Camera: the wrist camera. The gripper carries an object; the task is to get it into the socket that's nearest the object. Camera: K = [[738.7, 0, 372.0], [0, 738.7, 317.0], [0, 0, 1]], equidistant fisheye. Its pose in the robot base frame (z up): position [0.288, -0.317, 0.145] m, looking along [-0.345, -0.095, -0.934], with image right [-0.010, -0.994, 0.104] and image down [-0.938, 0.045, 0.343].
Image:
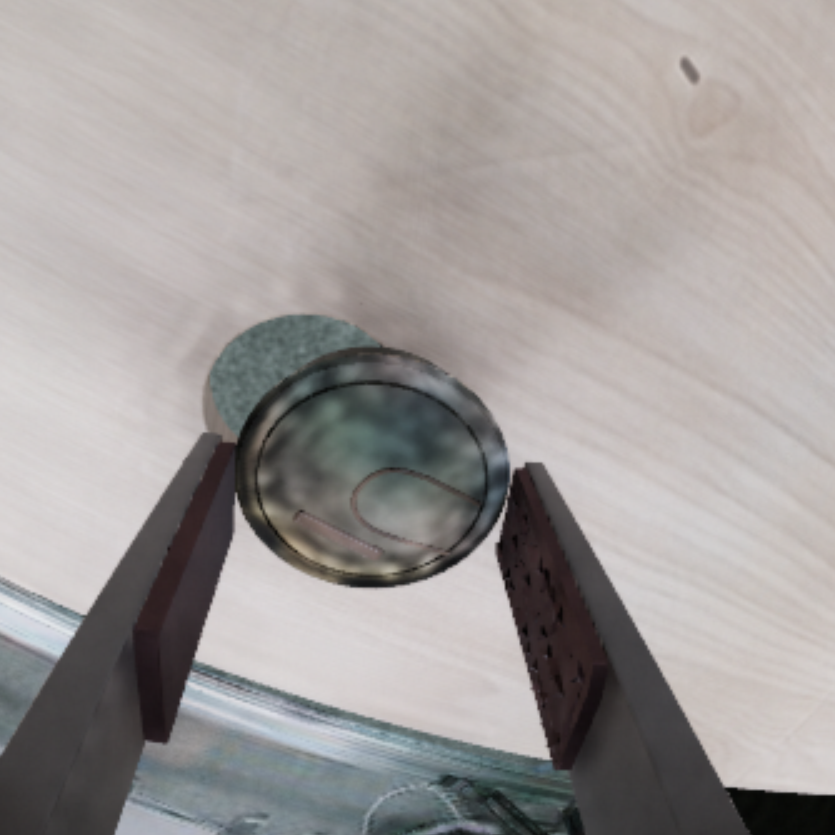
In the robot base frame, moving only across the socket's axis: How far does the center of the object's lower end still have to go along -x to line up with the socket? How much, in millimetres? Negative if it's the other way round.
2.7

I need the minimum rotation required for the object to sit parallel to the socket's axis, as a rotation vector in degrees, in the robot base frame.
[7, 0, 0]

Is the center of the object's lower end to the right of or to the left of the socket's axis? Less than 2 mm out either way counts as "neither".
Right

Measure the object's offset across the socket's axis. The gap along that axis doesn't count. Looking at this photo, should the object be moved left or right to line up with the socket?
It should be moved left.

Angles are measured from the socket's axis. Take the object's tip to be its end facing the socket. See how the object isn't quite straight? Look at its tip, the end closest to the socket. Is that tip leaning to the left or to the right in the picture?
Right

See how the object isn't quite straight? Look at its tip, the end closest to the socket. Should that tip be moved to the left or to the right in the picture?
Left

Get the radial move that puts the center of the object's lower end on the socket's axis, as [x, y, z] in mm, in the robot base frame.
[-2.7, 12.5, 0.0]

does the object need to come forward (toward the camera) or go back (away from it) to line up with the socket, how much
back, 1.8 mm

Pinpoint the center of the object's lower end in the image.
[370, 447]

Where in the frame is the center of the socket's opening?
[303, 410]

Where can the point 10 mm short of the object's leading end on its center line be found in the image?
[369, 474]

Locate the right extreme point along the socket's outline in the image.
[405, 397]

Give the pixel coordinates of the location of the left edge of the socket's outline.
[203, 421]

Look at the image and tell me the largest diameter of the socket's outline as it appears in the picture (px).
202

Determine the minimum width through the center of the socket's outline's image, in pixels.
178

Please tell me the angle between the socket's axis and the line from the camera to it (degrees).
27

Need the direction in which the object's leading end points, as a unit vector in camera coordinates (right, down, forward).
[0.01, -0.34, 0.94]

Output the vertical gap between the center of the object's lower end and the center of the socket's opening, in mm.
22.5

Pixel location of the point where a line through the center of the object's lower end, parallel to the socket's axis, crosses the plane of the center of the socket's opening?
[360, 396]
